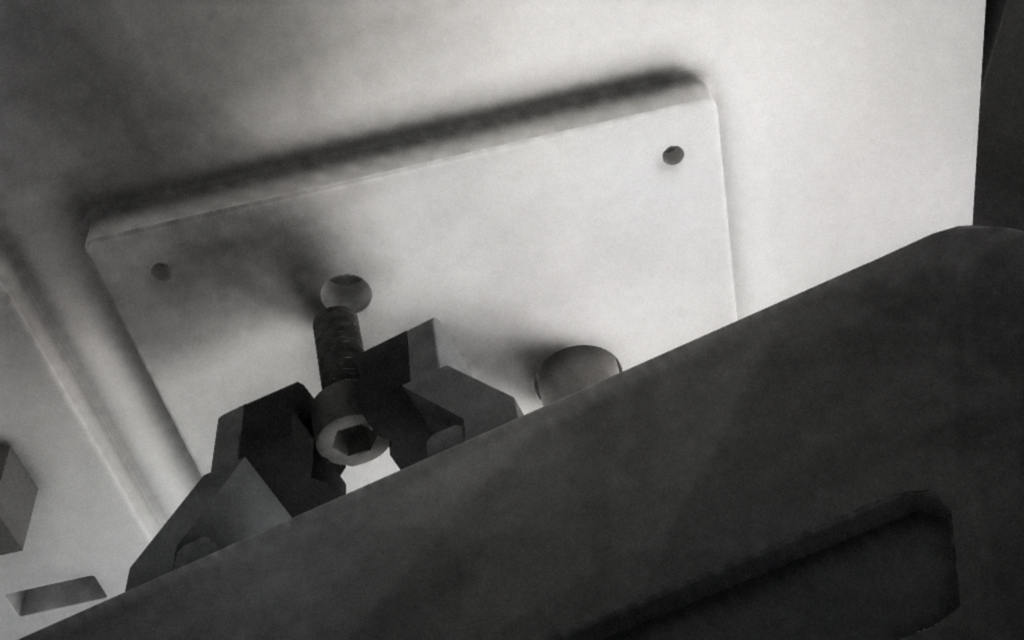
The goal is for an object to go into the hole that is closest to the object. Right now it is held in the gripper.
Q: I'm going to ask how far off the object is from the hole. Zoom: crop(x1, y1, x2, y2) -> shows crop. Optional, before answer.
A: crop(200, 220, 450, 470)
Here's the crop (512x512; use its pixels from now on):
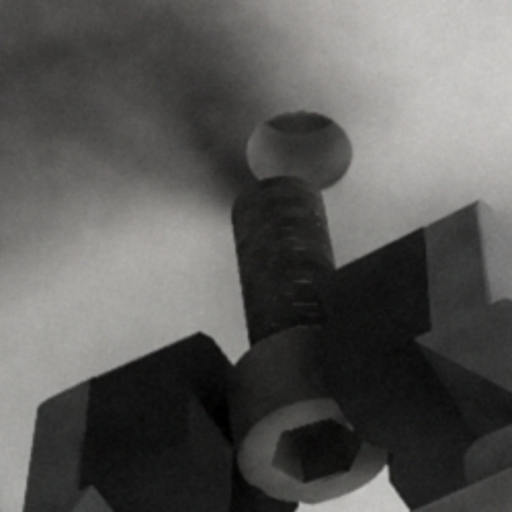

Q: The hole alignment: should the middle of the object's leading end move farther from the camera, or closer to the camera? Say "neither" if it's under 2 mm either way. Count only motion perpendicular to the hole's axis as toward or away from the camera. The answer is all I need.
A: closer

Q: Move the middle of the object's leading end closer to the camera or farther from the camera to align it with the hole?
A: closer

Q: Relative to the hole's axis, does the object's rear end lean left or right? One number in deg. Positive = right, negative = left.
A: 6

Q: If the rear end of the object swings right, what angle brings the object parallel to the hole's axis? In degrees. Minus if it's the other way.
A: -6

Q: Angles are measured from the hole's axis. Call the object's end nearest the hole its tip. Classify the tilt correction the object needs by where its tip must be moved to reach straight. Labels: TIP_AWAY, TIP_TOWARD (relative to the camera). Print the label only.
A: TIP_AWAY

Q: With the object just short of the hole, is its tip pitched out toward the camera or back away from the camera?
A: Out toward the camera
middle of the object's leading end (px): (277, 208)
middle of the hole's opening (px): (299, 154)
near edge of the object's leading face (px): (277, 173)
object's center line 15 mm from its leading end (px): (297, 331)
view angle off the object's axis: 44°
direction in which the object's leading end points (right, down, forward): [-0.21, -0.68, 0.70]
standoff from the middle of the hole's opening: 3 mm
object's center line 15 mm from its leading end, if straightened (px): (278, 320)
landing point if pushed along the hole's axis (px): (277, 188)
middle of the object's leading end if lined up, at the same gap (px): (299, 173)
